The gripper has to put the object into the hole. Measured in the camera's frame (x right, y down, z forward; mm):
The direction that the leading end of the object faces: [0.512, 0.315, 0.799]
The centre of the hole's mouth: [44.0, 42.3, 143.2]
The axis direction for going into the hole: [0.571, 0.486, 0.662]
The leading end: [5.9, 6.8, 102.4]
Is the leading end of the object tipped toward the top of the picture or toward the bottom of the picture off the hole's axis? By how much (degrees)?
12.6° up

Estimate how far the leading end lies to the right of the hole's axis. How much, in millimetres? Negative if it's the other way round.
-0.5

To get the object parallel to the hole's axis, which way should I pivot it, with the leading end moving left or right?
Right

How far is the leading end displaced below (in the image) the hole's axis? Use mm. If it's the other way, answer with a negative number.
-4.5
